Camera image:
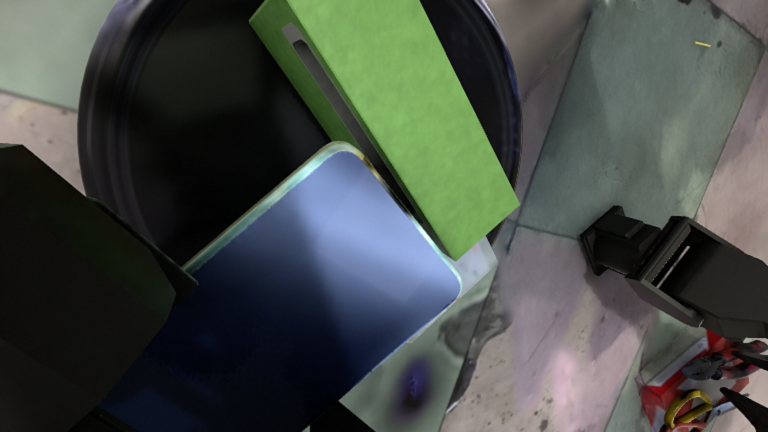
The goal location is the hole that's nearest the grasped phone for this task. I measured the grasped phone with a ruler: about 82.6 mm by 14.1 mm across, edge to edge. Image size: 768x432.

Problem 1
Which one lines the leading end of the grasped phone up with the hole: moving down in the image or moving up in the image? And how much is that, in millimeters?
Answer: 34.5 mm up

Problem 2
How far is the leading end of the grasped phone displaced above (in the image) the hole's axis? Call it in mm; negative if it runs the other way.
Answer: -34.5

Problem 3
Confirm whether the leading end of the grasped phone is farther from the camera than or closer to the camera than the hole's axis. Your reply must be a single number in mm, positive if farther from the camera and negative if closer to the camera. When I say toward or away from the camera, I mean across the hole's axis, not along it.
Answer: -6.6

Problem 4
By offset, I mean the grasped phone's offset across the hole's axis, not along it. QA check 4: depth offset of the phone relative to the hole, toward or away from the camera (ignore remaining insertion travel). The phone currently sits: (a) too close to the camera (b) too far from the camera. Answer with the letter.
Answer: a

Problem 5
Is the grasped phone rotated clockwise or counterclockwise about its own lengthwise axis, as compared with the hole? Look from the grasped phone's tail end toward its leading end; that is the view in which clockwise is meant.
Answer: counterclockwise

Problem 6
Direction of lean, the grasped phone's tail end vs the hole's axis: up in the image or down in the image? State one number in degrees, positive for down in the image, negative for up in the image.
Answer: 1

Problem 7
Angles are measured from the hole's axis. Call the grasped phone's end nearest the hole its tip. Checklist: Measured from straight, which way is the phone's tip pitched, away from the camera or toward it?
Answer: The tip is pitched 8° toward the camera.

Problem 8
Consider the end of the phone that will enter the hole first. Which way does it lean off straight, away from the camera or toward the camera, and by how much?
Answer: Toward the camera, 8°

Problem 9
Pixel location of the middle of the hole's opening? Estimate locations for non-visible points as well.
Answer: (362, 141)

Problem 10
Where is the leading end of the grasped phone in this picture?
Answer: (410, 214)

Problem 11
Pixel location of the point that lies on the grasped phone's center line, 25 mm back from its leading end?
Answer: (361, 256)

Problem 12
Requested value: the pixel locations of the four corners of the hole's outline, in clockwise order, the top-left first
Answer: (290, 43), (302, 37), (425, 226), (405, 214)

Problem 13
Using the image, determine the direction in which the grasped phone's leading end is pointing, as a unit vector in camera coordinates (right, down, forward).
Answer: [0.76, -0.65, 0.01]

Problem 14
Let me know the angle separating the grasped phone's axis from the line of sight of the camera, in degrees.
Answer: 86

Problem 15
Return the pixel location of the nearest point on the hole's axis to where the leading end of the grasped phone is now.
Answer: (353, 148)

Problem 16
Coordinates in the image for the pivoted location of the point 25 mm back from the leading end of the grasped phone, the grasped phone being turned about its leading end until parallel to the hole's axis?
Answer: (361, 255)

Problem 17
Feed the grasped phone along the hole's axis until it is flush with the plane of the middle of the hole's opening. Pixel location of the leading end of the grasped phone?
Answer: (420, 206)
